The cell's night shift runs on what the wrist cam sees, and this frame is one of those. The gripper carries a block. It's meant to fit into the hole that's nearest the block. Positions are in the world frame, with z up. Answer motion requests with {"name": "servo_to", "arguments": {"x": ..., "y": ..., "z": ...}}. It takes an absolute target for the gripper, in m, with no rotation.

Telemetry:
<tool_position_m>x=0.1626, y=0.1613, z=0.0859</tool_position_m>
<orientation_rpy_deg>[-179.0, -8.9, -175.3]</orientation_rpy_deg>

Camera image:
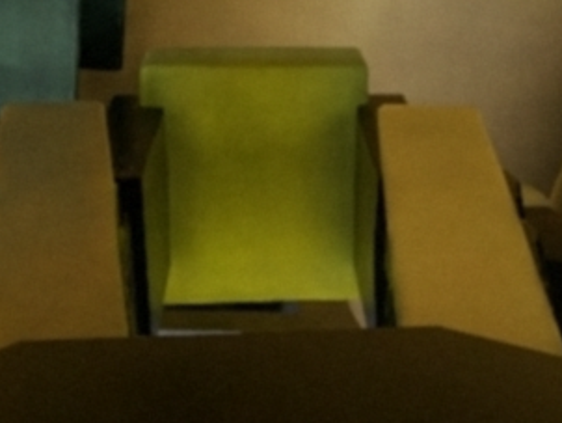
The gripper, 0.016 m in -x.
{"name": "servo_to", "arguments": {"x": 0.1466, "y": 0.1613, "z": 0.0859}}
